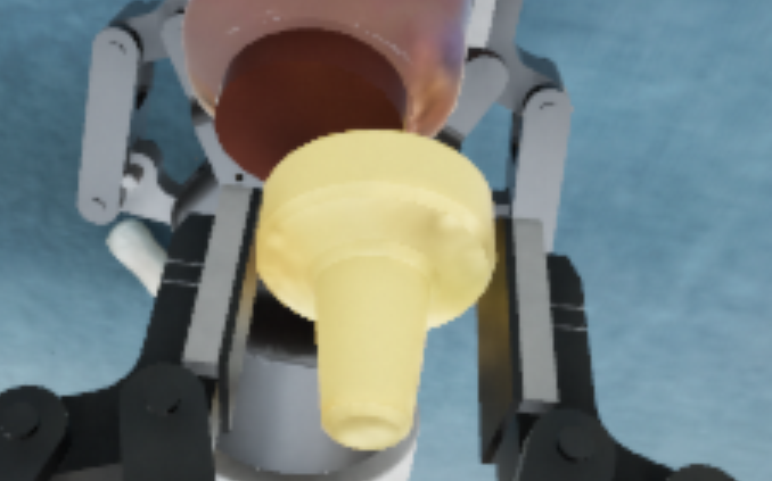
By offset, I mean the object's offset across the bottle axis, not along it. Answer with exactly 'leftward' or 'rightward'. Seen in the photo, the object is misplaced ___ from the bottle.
rightward

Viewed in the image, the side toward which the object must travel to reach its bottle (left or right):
Left

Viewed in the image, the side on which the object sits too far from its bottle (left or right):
Right

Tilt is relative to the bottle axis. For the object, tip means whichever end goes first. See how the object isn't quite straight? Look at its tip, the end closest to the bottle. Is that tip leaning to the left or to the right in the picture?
Left

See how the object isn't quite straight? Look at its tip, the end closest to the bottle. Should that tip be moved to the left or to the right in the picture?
Right
